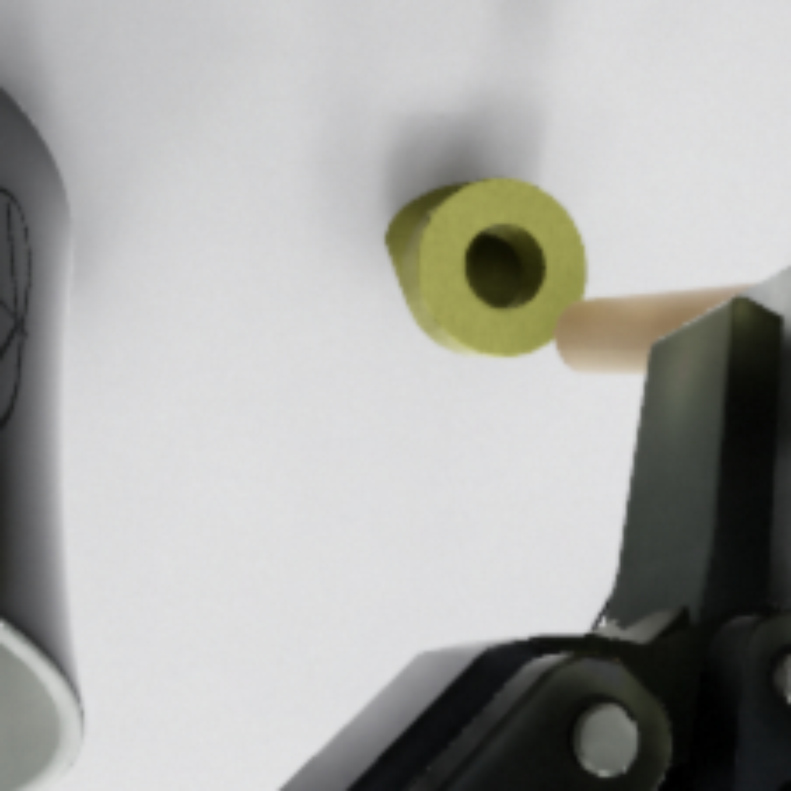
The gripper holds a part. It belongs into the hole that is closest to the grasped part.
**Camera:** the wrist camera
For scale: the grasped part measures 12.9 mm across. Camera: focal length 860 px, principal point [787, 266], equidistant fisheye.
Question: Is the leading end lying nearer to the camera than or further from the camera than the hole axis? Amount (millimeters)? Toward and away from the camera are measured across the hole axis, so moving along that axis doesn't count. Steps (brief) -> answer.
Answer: Leading end at [588, 336], hole at [505, 266]
Gap along the axis ≈ 19.9 mm
Pushed straight in, it lands at [550, 339]
Its miss has a component of 28.9 px further from the camera
Scale that way ≈ 4.92 px/mm
Offset = 28.9 / 4.92 = 5.9 mm
Answer: 5.9 mm further
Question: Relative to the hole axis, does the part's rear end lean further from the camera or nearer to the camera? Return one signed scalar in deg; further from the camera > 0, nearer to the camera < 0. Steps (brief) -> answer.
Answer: Leading end at [588, 336]
20 mm back along its center line: [647, 333]
If it were straight, that would be at [637, 332]
The difference has a component of 10.3 px further from the camera
At about 5.95 px/mm, that's 10.3 / 5.95 = 1.7 mm
Its rear end leans asin(1.7 / 20) = 5° that way, so its leading end points nearer to the camera
Answer: 5
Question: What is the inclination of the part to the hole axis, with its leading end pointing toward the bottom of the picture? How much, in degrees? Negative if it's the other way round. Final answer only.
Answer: -2
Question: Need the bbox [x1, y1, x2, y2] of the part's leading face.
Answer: [554, 298, 621, 374]
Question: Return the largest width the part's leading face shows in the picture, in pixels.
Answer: 75
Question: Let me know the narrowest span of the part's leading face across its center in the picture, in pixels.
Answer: 66
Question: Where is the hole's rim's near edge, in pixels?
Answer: [465, 274]
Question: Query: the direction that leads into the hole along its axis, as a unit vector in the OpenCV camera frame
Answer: [-0.57, 0.10, 0.81]
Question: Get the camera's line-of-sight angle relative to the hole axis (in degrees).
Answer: 17
